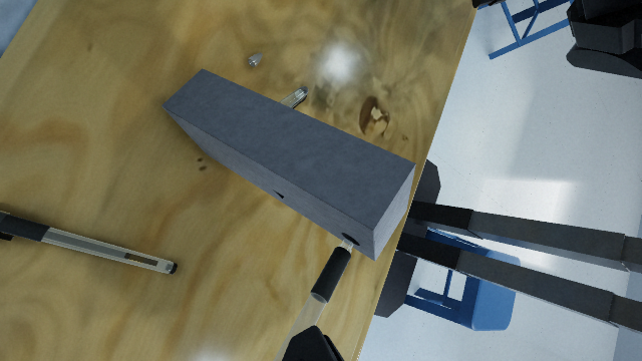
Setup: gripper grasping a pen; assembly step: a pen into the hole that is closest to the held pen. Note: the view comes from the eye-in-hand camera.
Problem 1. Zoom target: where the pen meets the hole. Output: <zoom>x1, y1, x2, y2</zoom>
<zoom>260, 210, 370, 320</zoom>
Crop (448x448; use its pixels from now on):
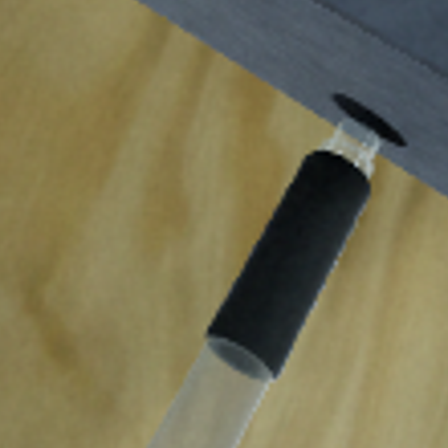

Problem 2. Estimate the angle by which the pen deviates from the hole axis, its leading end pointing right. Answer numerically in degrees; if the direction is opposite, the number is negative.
-5

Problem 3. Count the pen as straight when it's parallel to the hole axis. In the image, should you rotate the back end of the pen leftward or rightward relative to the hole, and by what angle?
Leftward, 5°

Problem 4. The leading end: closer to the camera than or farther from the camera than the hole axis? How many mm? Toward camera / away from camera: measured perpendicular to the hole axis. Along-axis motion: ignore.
Hard to tell from this view: somewhere between 2.0 mm closer and 11.0 mm farther. I'd look again from closer, or from another side.

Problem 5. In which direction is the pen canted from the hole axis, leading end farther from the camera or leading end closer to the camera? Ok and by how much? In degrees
18° farther

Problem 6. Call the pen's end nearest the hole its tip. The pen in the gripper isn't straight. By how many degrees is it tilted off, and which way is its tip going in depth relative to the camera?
18°, tip away from the camera

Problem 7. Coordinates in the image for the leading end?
[359, 133]

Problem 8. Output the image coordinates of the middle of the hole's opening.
[368, 119]

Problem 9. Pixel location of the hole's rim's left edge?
[331, 94]

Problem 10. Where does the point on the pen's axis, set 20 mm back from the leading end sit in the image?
[298, 247]

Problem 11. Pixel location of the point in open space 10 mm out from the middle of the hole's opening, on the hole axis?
[329, 178]

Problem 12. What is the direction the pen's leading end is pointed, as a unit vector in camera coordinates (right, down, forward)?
[0.48, -0.66, 0.59]

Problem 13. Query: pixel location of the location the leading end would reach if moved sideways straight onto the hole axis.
[363, 127]

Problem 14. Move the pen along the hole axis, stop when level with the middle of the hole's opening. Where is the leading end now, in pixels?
[364, 126]

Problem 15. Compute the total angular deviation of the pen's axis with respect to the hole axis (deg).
18
